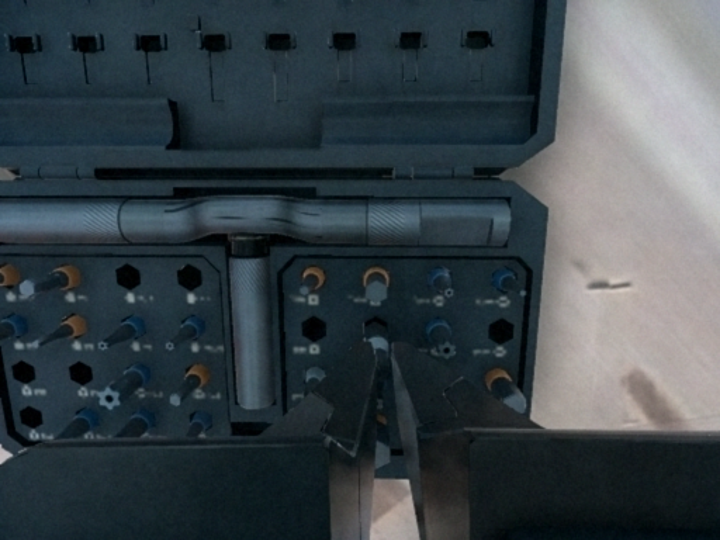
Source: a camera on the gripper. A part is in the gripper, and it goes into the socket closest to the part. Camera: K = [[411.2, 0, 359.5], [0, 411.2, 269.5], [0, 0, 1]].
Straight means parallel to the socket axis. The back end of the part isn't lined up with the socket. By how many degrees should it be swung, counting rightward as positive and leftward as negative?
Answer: -4°
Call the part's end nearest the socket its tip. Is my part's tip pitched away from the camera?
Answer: No.
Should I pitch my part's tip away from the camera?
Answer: Yes.
